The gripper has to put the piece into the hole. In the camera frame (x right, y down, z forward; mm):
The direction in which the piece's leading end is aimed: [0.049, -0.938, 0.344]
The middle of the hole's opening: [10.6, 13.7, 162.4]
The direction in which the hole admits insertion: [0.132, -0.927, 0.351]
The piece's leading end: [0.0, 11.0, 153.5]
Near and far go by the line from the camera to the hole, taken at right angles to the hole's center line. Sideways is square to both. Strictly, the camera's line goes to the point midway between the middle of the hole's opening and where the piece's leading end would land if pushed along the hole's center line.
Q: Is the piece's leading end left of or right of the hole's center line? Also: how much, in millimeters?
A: Left, 10.4 mm
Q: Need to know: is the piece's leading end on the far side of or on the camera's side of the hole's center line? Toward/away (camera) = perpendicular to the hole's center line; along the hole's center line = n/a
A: Camera's side
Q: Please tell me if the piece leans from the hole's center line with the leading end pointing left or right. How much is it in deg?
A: Left, 5°
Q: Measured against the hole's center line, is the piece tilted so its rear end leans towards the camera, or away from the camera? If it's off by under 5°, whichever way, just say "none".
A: none
